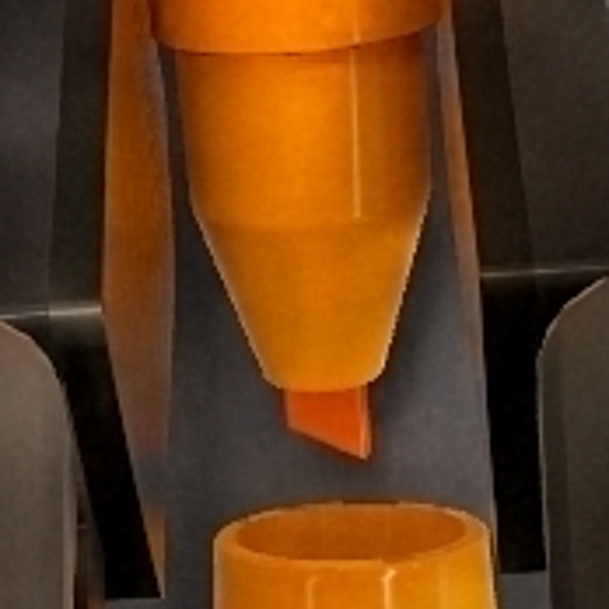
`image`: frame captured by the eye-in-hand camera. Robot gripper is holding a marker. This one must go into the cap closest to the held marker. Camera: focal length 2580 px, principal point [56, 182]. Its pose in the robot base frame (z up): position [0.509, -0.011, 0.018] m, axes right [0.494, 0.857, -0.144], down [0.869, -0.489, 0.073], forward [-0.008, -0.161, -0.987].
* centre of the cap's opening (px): [350, 531]
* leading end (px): [339, 454]
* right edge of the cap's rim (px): [468, 527]
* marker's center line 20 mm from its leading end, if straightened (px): [321, 119]
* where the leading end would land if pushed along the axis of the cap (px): [343, 524]
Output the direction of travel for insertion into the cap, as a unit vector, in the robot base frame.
[0.89, -0.45, -0.03]
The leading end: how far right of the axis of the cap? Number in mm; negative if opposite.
-0.4
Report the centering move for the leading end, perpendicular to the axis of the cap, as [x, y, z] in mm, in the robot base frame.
[0.3, 0.4, 1.9]
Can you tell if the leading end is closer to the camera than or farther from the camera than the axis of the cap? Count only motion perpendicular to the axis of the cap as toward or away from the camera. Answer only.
farther
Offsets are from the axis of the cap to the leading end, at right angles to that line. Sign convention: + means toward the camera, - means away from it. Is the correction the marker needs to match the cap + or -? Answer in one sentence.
The correction is +.
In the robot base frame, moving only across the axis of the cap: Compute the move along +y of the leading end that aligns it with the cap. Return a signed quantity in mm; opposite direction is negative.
+0.4
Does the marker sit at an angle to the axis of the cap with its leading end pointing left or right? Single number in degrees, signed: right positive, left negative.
+1
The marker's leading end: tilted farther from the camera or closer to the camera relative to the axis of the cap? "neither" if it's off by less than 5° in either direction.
farther
